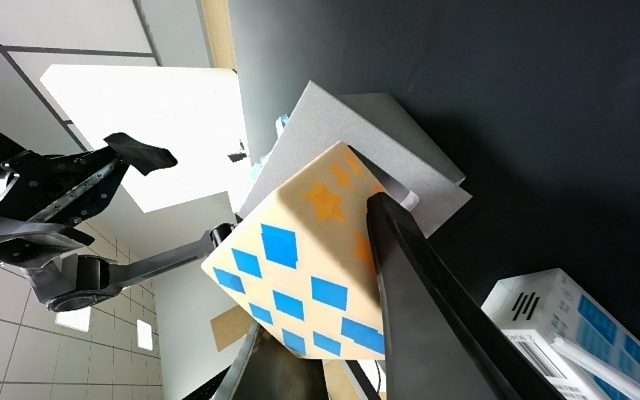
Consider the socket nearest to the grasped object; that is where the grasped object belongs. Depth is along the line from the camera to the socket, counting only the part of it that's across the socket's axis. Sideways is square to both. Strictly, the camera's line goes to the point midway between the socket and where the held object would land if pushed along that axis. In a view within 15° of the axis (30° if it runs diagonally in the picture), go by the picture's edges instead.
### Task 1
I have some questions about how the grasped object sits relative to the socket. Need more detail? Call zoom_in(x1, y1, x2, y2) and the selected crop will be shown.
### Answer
zoom_in(210, 70, 510, 370)
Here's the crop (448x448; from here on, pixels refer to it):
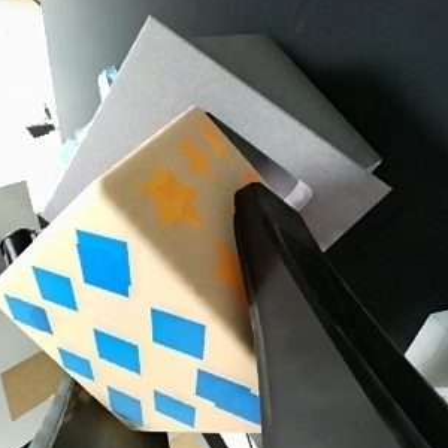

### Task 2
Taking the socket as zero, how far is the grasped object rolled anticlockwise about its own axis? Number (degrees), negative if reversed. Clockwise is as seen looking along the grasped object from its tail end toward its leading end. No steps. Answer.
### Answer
-13

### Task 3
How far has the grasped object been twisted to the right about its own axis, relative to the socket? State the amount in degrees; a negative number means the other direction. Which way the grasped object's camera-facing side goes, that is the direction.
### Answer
13

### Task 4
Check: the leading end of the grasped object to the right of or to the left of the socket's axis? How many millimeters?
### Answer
left, 4.5 mm

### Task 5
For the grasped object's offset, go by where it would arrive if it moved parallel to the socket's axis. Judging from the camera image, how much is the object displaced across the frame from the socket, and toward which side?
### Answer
4.5 mm toward the left

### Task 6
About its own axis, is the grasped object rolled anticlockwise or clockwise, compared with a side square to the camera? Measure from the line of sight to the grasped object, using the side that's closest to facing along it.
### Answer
clockwise

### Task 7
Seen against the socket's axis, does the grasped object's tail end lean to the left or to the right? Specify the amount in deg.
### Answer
left, 1°

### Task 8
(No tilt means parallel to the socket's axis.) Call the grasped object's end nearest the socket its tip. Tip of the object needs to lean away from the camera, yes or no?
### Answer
Yes

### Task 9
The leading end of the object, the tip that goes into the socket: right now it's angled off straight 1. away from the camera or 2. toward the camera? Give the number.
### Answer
2

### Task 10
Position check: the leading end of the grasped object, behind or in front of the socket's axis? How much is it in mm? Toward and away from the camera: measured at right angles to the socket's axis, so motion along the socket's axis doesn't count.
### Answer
in front, 1.2 mm

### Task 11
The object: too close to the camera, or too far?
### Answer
Too close

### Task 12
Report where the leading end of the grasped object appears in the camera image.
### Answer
(194, 211)

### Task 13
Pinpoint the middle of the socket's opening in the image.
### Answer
(211, 203)

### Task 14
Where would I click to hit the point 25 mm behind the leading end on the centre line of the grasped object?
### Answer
(171, 254)

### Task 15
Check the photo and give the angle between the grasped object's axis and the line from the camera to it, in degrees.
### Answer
36°

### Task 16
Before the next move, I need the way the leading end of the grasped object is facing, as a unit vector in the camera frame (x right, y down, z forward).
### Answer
[0.37, -0.46, 0.81]

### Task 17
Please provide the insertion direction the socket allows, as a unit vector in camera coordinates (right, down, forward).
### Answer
[0.26, -0.23, 0.94]

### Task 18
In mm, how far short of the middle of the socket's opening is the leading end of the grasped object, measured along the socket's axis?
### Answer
23.7 mm

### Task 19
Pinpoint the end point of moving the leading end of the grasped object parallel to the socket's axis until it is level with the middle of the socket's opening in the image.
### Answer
(203, 196)
